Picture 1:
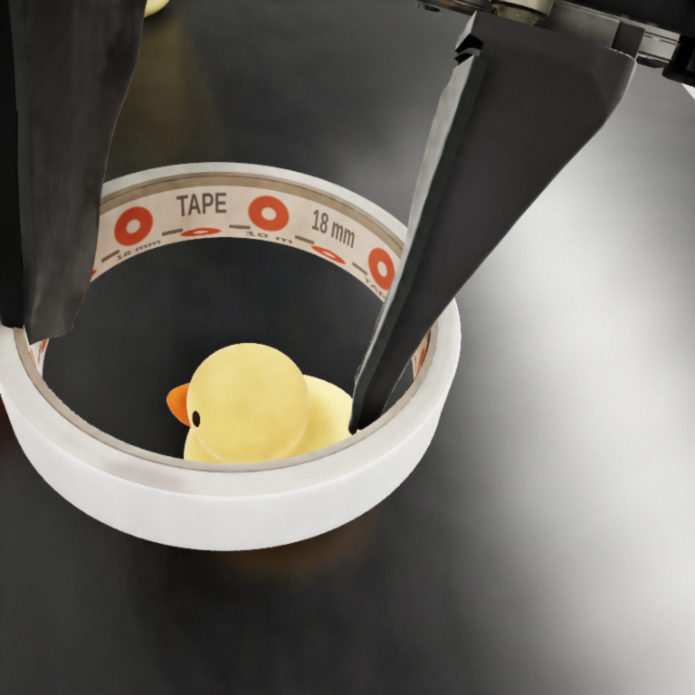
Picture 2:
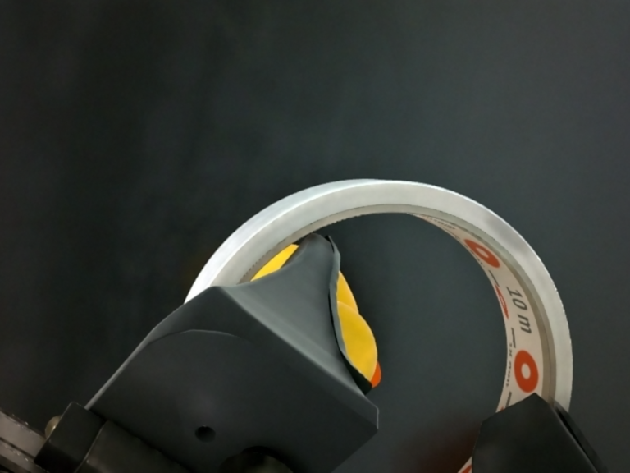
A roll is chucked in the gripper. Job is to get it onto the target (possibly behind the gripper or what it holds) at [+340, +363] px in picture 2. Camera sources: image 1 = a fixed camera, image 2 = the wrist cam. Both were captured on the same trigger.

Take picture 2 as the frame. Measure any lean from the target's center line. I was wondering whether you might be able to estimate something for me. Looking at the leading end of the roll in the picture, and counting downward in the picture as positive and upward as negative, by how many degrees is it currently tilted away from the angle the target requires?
-3°
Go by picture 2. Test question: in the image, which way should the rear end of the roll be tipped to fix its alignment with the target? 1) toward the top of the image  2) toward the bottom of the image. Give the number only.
1
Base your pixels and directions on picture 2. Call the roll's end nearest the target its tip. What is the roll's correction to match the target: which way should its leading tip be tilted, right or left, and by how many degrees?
Left, 2 degrees
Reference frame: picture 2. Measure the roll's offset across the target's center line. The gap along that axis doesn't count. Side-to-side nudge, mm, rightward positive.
-3.5 mm
